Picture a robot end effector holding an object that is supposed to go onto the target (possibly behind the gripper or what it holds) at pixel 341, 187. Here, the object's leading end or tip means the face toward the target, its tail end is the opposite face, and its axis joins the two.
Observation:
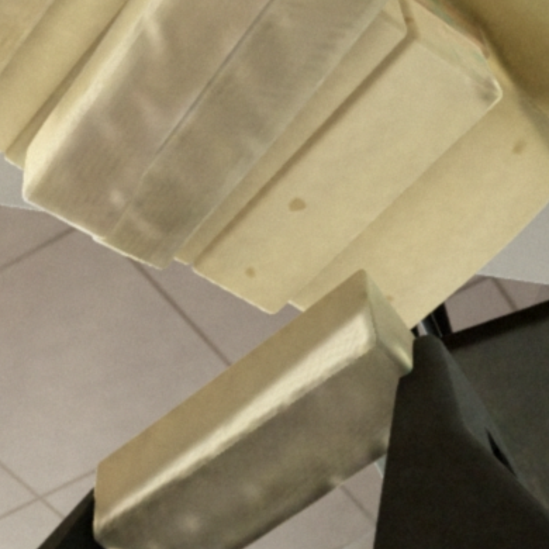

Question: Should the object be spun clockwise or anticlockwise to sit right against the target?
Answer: anticlockwise

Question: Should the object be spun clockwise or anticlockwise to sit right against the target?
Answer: anticlockwise

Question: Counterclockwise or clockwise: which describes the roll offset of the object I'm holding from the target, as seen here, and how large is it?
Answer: Clockwise, 7°.

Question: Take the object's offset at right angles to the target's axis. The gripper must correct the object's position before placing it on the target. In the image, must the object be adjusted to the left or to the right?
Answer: To the right

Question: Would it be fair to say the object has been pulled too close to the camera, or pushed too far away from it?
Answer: pushed

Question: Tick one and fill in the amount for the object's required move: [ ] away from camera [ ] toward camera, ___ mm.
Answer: Toward camera, 20.4 mm
